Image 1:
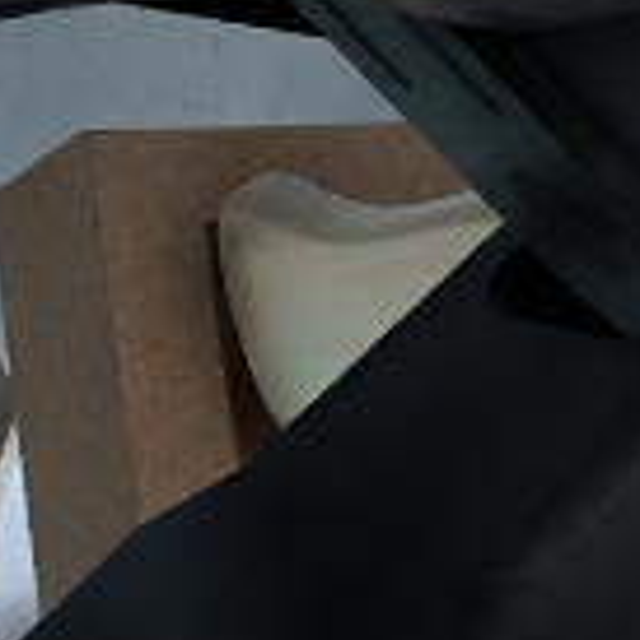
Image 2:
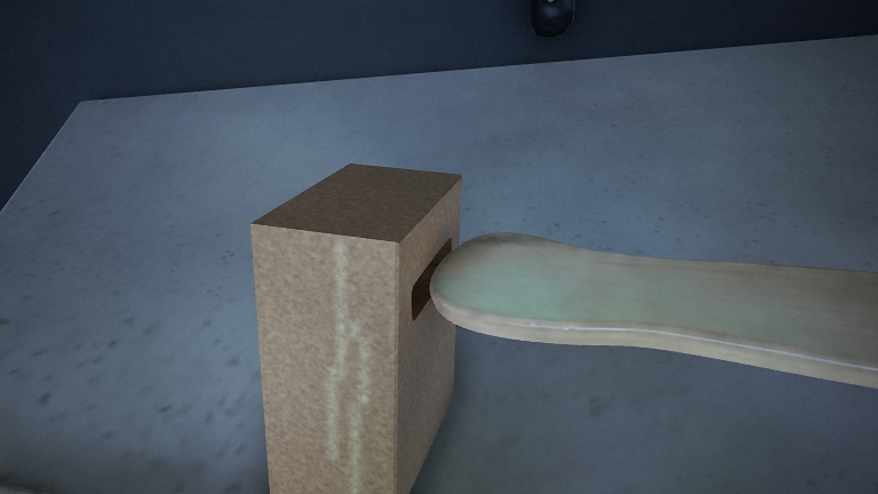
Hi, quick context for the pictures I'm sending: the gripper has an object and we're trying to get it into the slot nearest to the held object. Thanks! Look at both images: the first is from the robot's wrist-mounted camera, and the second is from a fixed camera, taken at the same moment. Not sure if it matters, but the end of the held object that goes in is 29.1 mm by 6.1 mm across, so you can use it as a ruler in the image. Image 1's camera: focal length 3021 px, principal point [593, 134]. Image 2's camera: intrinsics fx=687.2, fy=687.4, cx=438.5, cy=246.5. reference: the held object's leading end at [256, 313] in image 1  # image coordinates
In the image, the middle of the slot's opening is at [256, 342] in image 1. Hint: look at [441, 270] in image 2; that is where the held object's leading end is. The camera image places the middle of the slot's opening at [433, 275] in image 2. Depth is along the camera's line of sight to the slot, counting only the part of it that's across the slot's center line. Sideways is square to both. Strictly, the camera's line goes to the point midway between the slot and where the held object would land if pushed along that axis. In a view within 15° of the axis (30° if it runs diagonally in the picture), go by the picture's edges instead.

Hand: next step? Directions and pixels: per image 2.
Swing the object's back end 16 degrees further from the camera, pivoting on its leading end. Roll it 15 degrees clockwise, as seen from its back end. Shift the object 1.2 mm toward the bottom of the picture and 2.6 mm nearer to the camera. Then push it straight in.
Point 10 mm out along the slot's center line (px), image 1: [299, 321]
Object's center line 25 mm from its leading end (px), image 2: [552, 282]
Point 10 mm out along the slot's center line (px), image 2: [480, 281]
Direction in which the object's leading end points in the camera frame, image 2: [-0.87, -0.07, 0.49]
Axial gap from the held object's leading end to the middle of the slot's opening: 1.0 mm
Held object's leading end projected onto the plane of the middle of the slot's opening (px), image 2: [437, 270]
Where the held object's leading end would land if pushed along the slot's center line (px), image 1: [252, 315]
